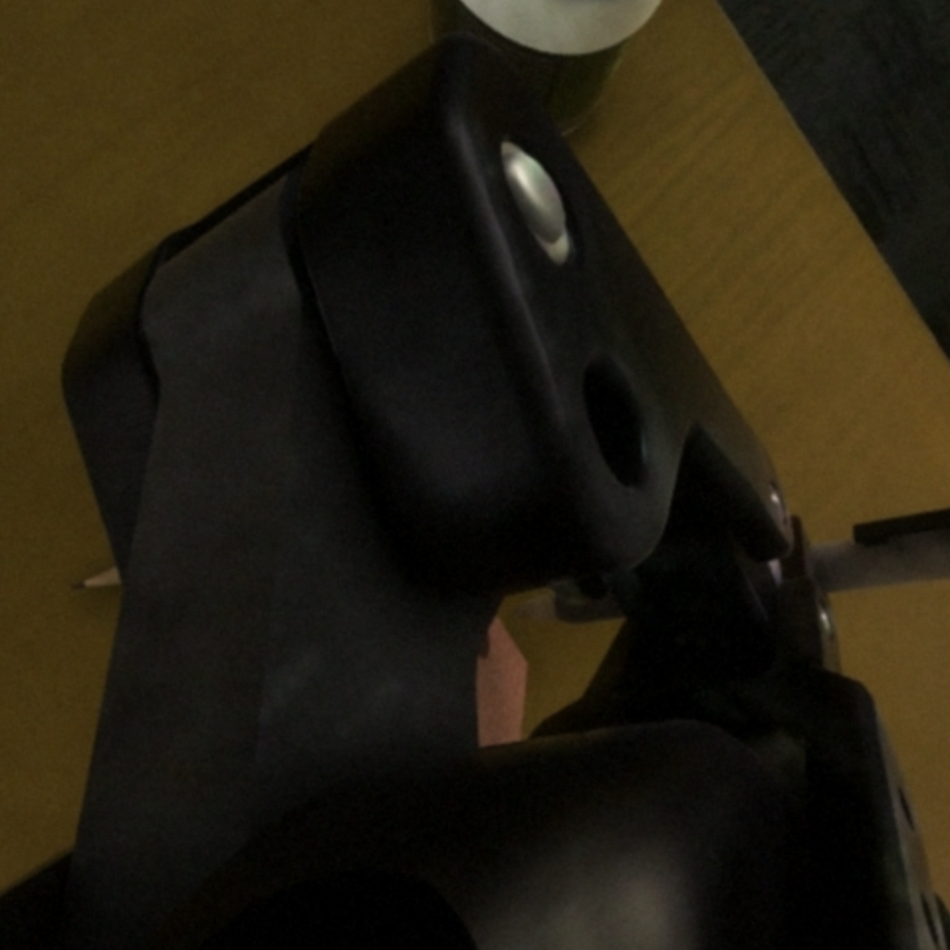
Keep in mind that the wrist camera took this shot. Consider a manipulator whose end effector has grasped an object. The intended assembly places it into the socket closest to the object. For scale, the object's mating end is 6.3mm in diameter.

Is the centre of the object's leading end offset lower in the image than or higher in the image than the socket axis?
higher
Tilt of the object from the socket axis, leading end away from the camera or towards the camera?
away
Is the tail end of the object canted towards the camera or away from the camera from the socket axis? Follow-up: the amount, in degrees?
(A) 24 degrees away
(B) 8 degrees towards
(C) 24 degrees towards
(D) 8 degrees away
C
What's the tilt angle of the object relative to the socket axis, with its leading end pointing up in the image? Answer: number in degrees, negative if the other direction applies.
2
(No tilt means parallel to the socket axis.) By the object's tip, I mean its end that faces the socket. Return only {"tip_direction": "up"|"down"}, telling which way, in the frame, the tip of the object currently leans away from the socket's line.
{"tip_direction": "up"}
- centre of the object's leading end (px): (511, 612)
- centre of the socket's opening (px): (482, 640)
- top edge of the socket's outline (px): (480, 622)
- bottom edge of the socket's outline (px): (484, 658)
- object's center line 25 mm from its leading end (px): (585, 601)
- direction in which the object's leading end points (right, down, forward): [-0.80, 0.24, 0.55]
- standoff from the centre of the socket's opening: 9 mm
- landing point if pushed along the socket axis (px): (480, 617)
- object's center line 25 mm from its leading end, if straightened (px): (601, 596)
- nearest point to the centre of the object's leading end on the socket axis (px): (513, 635)
